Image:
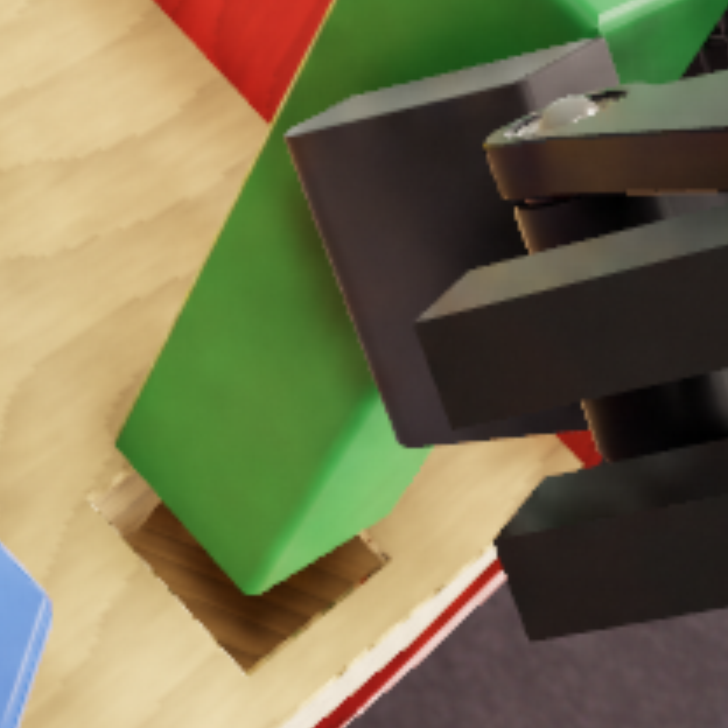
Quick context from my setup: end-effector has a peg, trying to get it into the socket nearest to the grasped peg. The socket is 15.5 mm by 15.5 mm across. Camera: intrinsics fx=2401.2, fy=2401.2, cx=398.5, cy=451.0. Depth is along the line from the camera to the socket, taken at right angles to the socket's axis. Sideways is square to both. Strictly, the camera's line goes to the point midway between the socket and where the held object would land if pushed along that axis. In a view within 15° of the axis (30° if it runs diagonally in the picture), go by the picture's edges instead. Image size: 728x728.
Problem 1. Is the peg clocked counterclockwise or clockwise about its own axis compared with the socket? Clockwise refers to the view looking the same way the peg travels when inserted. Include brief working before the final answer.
Across its leading end, its midline runs from [181, 404] to [321, 561]
Matched to the socket, that would run from [174, 408] to [327, 556]
So it's rolled about 5° clockwise
Final answer: clockwise
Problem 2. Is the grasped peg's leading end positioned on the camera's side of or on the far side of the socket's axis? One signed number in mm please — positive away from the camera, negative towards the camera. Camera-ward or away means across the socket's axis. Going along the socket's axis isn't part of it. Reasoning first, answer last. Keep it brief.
Leading end at [250, 481], socket at [242, 529]
Gap along the axis ≈ 1.1 mm
Pushed straight in, it lands at [244, 489]
Its miss has a component of 31.5 px away from the camera
Scale that way ≈ 11.24 px/mm
Offset = 31.5 / 11.24 = 2.8 mm
Final answer: 2.8
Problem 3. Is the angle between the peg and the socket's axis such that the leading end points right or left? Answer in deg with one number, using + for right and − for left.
6
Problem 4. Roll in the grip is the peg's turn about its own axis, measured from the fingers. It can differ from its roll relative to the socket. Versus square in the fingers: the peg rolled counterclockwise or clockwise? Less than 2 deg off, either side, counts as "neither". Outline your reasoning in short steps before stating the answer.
Across its leading end, its midline runs from [181, 404] to [321, 561]
Square in the fingers, that would run from [177, 406] to [324, 558]
So it's rolled about 3° clockwise
Final answer: clockwise
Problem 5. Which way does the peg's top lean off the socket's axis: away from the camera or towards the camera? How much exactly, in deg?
away, 1 deg
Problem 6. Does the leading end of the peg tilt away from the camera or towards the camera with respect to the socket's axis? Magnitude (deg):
towards, 1 deg
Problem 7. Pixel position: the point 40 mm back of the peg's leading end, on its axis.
[484, 79]
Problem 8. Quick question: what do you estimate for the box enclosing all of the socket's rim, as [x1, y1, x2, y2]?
[91, 397, 386, 671]
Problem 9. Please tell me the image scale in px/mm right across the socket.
14.6
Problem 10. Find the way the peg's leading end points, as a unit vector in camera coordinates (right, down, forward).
[-0.38, 0.58, 0.72]
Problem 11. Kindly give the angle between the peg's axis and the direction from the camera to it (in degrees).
41 deg
